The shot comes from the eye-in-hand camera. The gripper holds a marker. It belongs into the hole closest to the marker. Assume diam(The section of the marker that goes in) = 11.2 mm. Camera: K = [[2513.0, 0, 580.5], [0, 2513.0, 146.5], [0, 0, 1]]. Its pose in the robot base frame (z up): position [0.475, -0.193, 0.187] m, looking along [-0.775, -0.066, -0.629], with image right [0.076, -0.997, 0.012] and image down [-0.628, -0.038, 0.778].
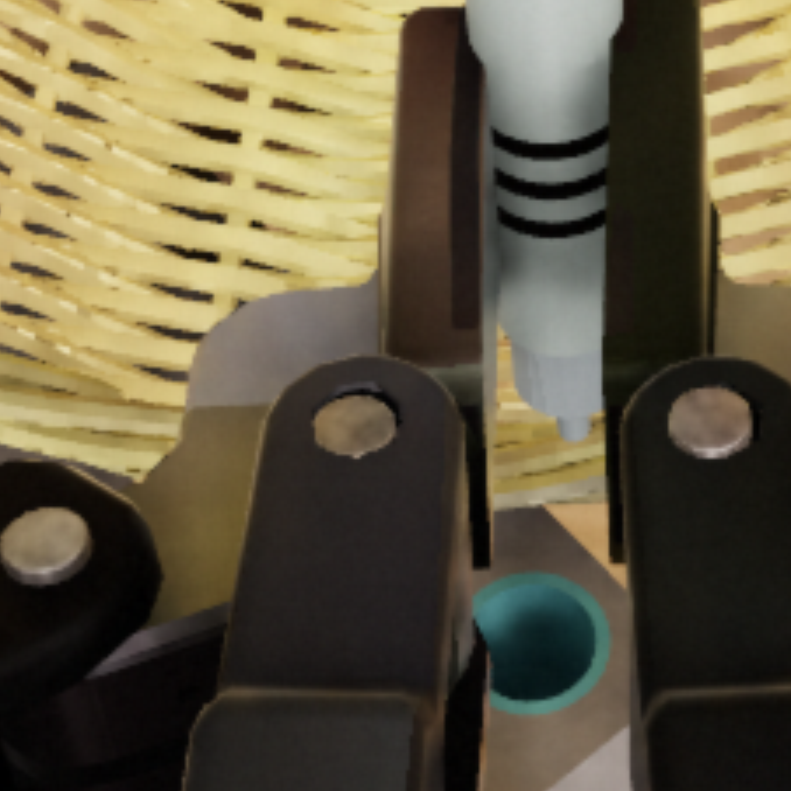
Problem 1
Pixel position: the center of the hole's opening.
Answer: (531, 642)

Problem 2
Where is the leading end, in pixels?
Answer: (574, 436)

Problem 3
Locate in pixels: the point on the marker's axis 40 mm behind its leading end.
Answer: (550, 85)

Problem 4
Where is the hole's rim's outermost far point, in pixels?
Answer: (527, 584)

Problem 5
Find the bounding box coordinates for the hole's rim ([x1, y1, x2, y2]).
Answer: [466, 584, 596, 701]

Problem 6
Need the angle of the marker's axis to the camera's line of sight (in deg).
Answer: 38.9°

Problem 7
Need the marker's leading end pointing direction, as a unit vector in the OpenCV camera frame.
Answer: [0.04, 0.71, 0.70]

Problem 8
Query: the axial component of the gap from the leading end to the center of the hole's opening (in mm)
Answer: 33.8 mm

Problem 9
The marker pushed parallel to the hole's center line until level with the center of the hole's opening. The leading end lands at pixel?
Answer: (587, 631)

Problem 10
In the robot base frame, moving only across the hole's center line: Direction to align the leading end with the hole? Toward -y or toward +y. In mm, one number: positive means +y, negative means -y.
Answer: 5.2

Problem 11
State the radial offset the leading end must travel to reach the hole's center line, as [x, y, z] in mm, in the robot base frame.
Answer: [-0.6, 5.2, 1.0]

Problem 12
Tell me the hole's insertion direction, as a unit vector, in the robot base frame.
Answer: [-0.99, -0.11, 0.00]

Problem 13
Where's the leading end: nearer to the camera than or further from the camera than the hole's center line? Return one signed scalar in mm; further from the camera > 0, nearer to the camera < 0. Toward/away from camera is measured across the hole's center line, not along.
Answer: 0.6

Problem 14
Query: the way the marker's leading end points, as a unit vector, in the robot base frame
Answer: [-0.99, -0.12, 0.11]

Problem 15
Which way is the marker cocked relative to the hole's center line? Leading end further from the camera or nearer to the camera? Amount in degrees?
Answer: nearer, 6.5°

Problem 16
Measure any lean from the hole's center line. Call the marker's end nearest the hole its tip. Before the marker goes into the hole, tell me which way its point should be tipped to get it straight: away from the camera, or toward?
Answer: Away
